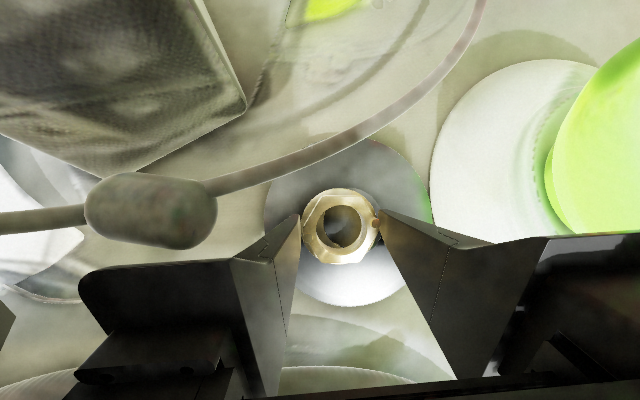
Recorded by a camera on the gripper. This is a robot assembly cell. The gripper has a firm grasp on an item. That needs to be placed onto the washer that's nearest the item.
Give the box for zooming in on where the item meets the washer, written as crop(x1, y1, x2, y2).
crop(250, 140, 430, 320)
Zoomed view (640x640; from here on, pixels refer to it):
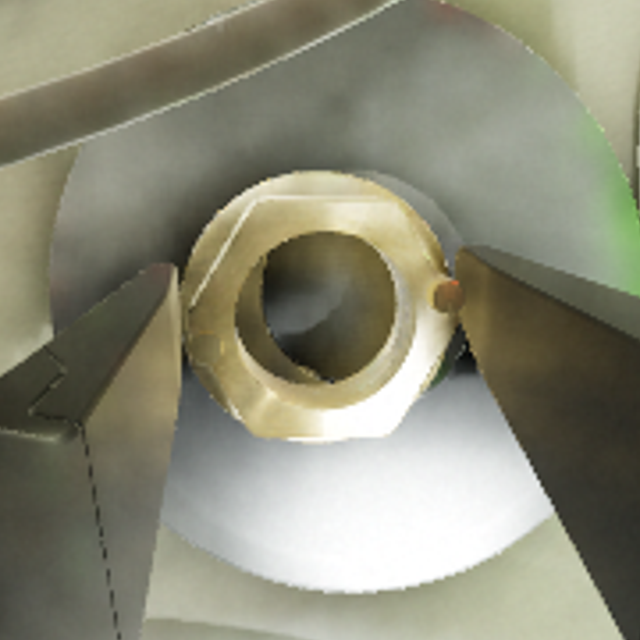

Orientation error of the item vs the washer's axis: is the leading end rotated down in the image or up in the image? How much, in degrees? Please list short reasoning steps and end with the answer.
Leading end at (314, 305)
10 mm back along its center line: (324, 319)
If it were straight, that would be at (323, 308)
The difference has a component of 11.4 px down in the image
At about 6.42 px/mm, that's 11.4 / 6.42 = 1.8 mm
Its tail end leans asin(1.8 / 10) = 10° that way, so its leading end points up in the image
=> Up, 10°

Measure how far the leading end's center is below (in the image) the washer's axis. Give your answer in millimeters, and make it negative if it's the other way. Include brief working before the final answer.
Leading end at (314, 305), washer at (352, 292)
Gap along the axis ≈ 4.9 mm
Pushed straight on, it lands at (310, 303)
Its miss has a component of 10.9 px down in the image
Scale that way ≈ 5.6 px/mm
Offset = 10.9 / 5.6 = 1.9 mm
=> +1.9

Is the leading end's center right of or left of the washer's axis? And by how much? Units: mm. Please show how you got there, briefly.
Leading end at (314, 305), washer at (352, 292)
Gap along the axis ≈ 4.9 mm
Pushed straight on, it lands at (310, 303)
Its miss has a component of 41.8 px left
Scale that way ≈ 5.53 px/mm
Offset = 41.8 / 5.53 = 7.6 mm
=> Left, 7.6 mm

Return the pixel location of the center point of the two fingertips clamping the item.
(304, 286)

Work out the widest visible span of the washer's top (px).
253 px

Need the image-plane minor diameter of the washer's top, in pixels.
244 px

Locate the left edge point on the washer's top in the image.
(226, 292)

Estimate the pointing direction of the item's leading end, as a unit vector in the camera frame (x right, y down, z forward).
[-0.05, -0.09, 0.99]

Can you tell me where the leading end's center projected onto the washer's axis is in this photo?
(358, 293)
